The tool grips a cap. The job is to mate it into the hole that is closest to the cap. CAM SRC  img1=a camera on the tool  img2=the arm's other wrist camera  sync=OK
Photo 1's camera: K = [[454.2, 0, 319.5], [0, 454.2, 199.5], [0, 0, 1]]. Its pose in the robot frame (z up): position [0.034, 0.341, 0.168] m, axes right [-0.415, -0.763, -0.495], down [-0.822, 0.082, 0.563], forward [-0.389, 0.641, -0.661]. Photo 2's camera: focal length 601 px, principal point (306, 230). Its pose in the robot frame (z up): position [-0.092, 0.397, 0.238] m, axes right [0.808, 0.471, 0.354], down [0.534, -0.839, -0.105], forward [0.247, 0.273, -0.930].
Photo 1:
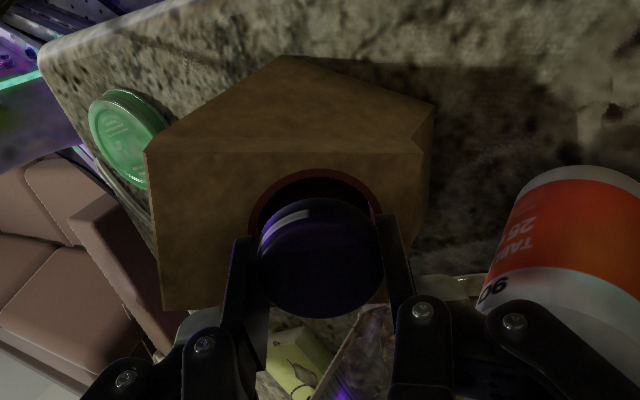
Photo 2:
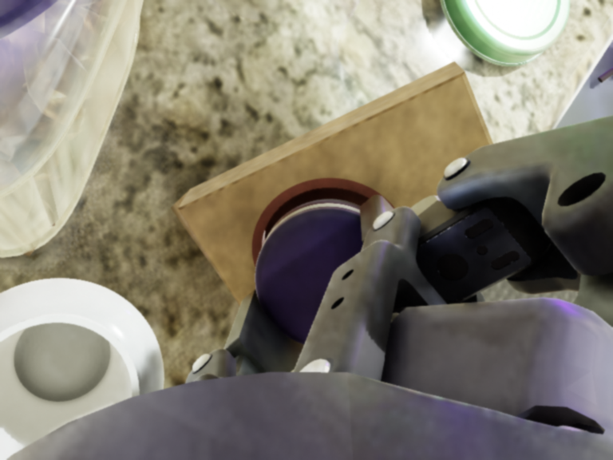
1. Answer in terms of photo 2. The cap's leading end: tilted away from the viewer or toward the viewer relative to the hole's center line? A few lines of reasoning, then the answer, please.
Leading end at (329, 265)
10 mm back along its center line: (328, 277)
If it were straight, that would be at (328, 282)
The difference has a component of 5.5 px toward the viewer
At about 3.16 px/mm, that's 5.5 / 3.16 = 1.7 mm
Its rear end leans asin(1.7 / 10) = 10° that way, so its leading end points away from the viewer
Final answer: Away
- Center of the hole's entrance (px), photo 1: (316, 232)
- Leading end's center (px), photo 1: (319, 246)
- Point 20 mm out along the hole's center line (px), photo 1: (323, 263)
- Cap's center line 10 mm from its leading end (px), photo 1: (320, 266)
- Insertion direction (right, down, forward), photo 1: [-0.11, -0.42, 0.90]
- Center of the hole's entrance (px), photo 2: (330, 252)
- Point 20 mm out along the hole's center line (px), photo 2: (328, 285)
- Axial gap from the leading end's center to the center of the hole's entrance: 9.4 mm
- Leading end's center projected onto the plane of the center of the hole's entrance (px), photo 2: (330, 251)
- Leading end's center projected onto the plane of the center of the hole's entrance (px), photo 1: (316, 232)

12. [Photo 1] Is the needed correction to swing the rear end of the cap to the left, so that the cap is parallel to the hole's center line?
No

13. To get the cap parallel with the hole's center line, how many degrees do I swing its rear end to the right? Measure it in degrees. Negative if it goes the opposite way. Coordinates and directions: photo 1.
+6
